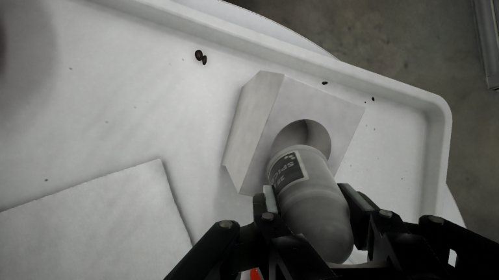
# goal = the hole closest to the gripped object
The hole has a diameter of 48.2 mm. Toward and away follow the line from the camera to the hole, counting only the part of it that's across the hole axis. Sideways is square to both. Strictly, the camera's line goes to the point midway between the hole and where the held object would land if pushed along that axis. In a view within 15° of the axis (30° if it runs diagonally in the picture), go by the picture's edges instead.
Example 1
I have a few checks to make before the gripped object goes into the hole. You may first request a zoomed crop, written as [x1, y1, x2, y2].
[190, 40, 430, 280]
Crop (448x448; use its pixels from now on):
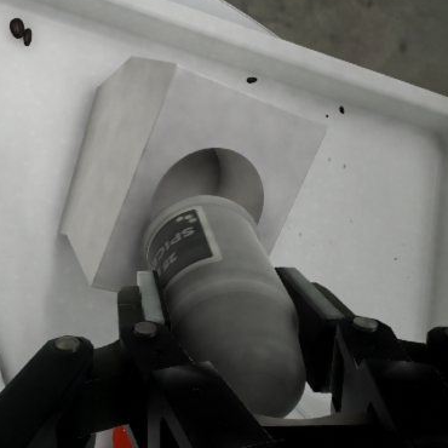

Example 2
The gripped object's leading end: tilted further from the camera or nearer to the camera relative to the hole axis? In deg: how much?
6 deg further

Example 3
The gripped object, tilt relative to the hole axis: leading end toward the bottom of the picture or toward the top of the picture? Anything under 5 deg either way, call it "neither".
up

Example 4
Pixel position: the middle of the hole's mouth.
[208, 208]

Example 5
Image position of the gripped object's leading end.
[199, 246]

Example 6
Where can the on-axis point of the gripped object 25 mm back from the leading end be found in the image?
[212, 285]

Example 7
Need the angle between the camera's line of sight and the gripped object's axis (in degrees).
33

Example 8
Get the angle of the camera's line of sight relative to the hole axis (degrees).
33

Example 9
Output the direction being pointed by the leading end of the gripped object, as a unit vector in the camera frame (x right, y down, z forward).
[-0.02, -0.40, 0.91]

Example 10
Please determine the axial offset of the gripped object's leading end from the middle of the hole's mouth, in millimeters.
7.6

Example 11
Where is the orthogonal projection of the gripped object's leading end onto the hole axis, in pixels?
[217, 215]

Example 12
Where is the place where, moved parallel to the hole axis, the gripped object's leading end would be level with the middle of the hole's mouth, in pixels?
[191, 238]
